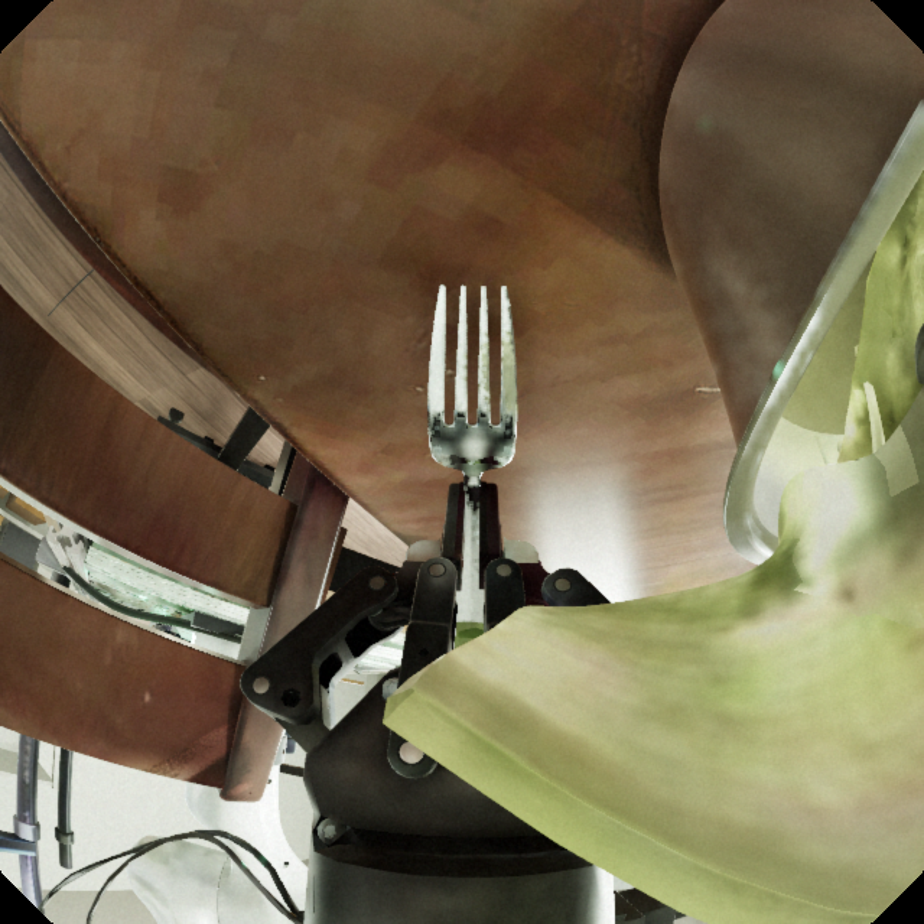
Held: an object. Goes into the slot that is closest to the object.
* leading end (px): (469, 621)
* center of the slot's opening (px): (475, 632)
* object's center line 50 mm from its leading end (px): (470, 576)
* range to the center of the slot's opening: 27.8 cm
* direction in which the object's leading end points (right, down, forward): [0.01, 0.74, 0.68]
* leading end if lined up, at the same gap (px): (476, 624)
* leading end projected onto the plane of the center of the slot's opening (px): (469, 629)
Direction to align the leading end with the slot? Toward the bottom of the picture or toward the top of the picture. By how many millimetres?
down, 2 mm
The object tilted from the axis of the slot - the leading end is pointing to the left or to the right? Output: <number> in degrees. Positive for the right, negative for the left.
1
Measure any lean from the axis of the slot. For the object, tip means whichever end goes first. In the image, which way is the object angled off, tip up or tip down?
Tip down
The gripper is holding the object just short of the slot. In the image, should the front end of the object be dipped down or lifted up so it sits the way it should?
up
